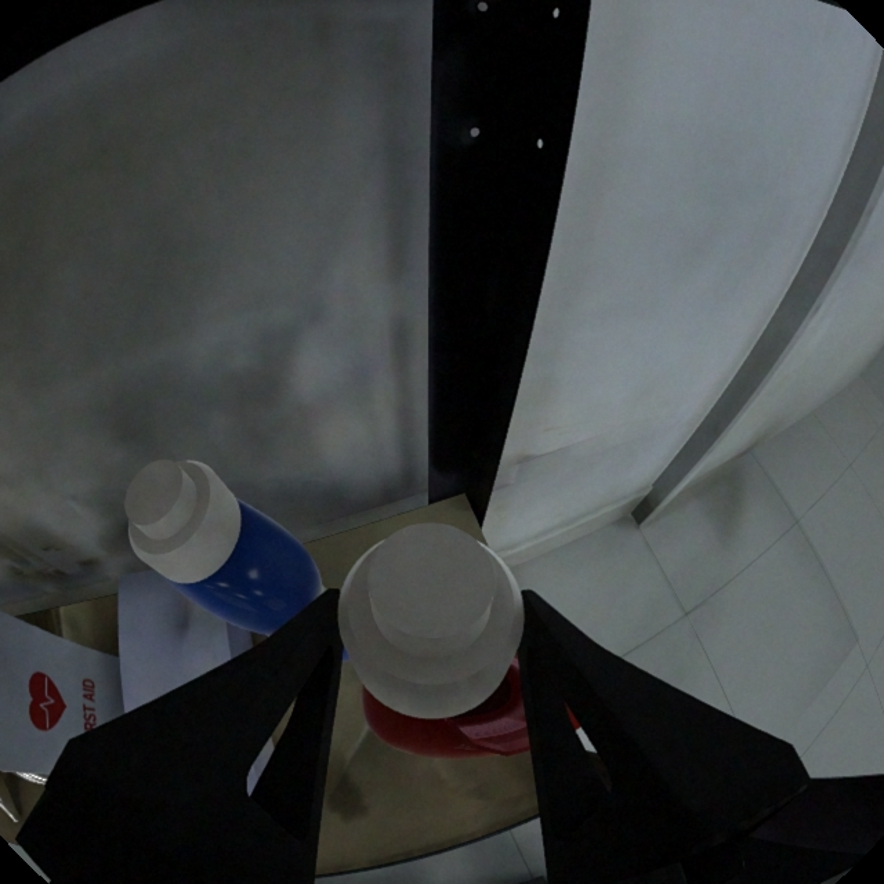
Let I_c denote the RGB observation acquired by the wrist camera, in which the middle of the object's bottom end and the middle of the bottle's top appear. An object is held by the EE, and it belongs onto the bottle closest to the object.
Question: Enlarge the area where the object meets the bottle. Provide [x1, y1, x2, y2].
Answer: [160, 344, 700, 884]
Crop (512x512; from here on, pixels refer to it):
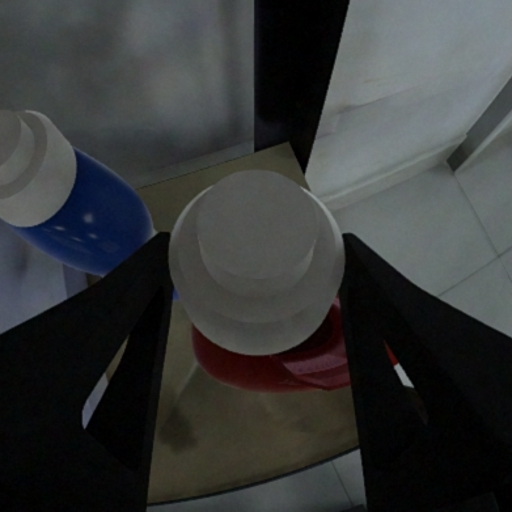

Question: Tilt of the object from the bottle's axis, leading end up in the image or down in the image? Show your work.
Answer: Leading end at [256, 275]
30 mm back along its center line: [255, 227]
If it were straight, that would be at [256, 255]
The difference has a component of 28.8 px up in the image
At about 4.39 px/mm, that's 28.8 / 4.39 = 6.6 mm
Its back end leans asin(6.6 / 30) = 13° that way, so its leading end points down in the image
Answer: down

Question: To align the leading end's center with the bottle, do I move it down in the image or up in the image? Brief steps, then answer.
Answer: Leading end at [256, 275], bottle at [331, 327]
Gap along the axis ≈ 10.2 mm
Pushed straight on, it lands at [256, 280]
Its miss has a component of 48.6 px up in the image
Scale that way ≈ 3.12 px/mm
Offset = 48.6 / 3.12 = 15.6 mm
Answer: down

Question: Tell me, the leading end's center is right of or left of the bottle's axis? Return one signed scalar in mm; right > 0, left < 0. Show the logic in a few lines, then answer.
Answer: Leading end at [256, 275], bottle at [331, 327]
Gap along the axis ≈ 10.2 mm
Pushed straight on, it lands at [256, 280]
Its miss has a component of 75.0 px left
Scale that way ≈ 3.27 px/mm
Offset = 75.0 / 3.27 = 22.9 mm
Answer: -22.9
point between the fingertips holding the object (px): [255, 251]
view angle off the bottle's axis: 11°
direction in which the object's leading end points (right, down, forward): [-0.02, 0.75, 0.67]
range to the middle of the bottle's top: 12.5 cm
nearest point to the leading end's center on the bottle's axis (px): [338, 326]
